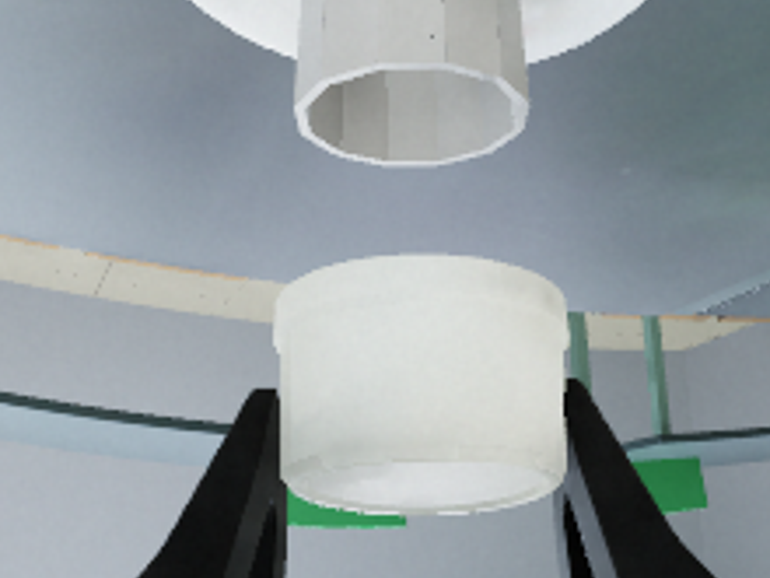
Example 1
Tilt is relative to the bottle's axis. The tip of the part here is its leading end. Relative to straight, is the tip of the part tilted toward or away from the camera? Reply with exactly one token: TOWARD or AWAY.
AWAY
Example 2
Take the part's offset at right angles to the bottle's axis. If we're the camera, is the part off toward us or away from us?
away from us
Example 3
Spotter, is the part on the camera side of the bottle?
No
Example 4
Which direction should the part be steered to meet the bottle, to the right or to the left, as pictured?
It should be steered to the left.
